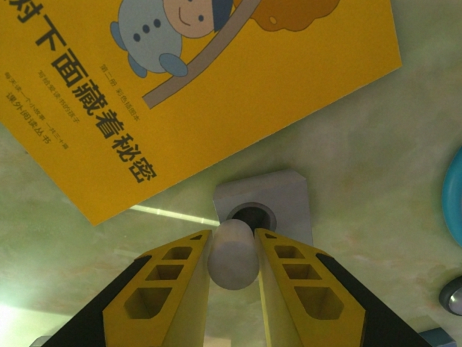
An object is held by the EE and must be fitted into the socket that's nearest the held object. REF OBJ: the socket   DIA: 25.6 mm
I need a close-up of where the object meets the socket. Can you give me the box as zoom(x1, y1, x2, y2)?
zoom(150, 190, 290, 330)
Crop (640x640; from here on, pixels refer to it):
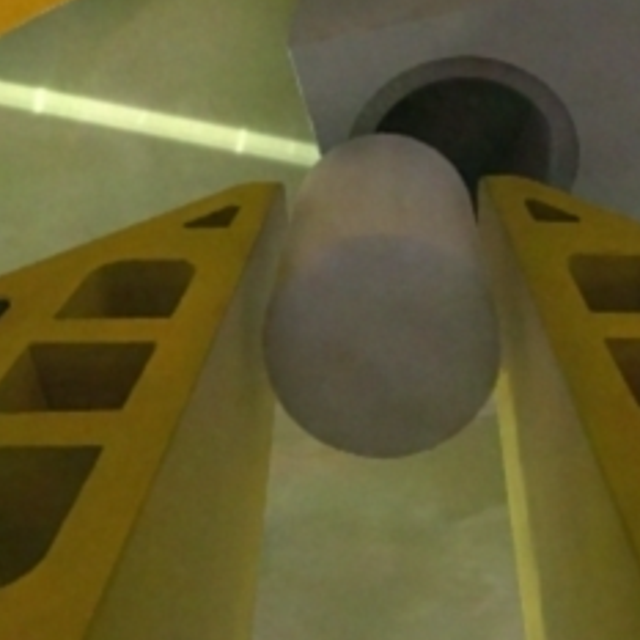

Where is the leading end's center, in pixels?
x=382, y=221

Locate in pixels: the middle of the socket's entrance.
x=462, y=161

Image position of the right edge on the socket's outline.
x=557, y=152

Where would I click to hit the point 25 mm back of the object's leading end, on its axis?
x=382, y=344

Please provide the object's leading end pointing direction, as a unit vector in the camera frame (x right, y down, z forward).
[0.02, -0.07, 1.00]

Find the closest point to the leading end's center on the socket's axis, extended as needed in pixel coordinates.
x=465, y=176

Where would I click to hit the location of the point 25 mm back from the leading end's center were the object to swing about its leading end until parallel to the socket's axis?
x=385, y=392

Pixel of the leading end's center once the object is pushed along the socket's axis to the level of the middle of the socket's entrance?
x=382, y=205

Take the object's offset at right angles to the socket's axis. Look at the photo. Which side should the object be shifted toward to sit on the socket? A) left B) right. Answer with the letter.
B

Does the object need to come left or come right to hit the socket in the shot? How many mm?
Right, 11.5 mm

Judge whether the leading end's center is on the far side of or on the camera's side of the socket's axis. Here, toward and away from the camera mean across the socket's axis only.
Far side

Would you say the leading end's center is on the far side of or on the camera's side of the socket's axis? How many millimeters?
Far side, 5.8 mm

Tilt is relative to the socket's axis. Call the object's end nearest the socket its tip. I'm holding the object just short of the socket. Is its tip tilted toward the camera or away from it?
Away from the camera.

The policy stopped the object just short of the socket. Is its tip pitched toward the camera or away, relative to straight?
Its tip is pitched away from the camera.
